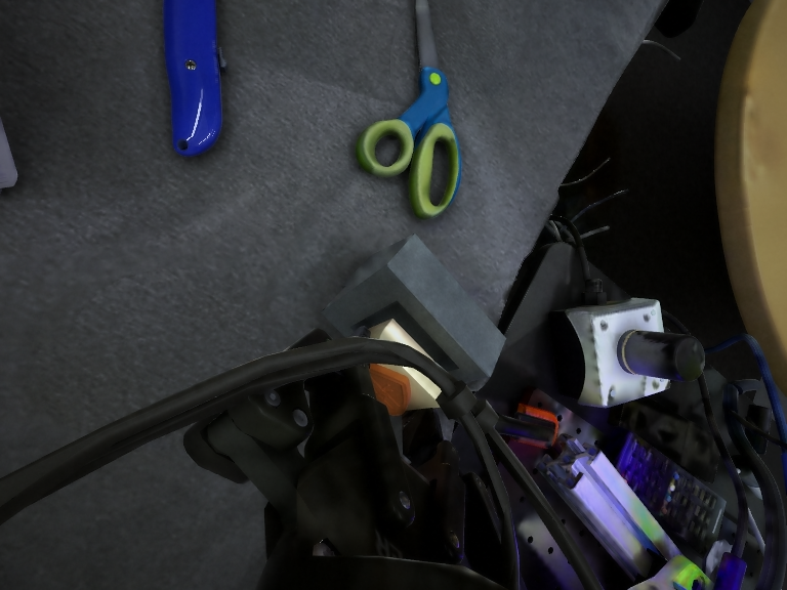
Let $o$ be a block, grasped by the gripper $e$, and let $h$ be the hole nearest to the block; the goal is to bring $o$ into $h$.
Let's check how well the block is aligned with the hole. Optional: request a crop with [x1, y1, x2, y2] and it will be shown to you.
[280, 230, 470, 420]
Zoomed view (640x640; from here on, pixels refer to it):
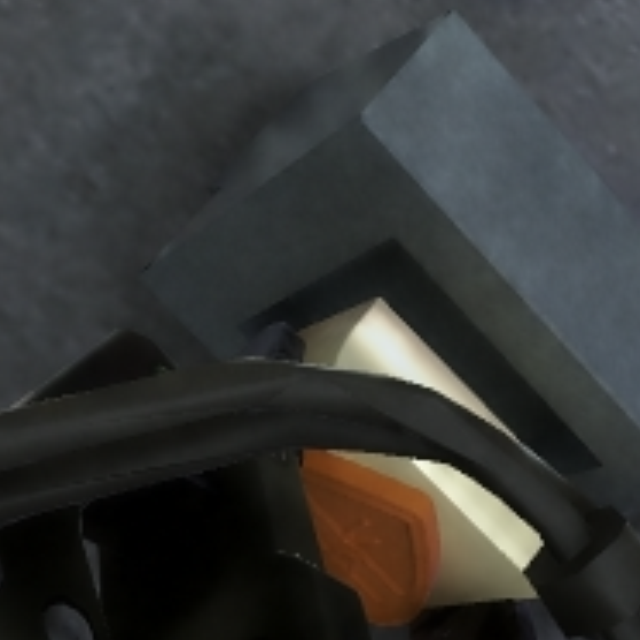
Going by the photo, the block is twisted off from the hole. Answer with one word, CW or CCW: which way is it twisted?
CW
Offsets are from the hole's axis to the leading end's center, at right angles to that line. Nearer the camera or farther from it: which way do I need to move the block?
Nearer the camera.
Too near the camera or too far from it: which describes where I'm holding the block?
Too far from it.
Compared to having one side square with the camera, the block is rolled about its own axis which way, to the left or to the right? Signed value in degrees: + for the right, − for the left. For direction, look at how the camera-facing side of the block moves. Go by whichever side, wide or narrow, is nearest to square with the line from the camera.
27
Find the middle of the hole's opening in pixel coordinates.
(407, 391)
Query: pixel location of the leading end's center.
(387, 433)
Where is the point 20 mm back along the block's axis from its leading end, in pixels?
(336, 526)
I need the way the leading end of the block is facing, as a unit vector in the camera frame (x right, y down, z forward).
[0.42, -0.64, 0.64]
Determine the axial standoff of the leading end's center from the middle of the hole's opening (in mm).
7.1 mm
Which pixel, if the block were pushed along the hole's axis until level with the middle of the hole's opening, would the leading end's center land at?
(406, 405)
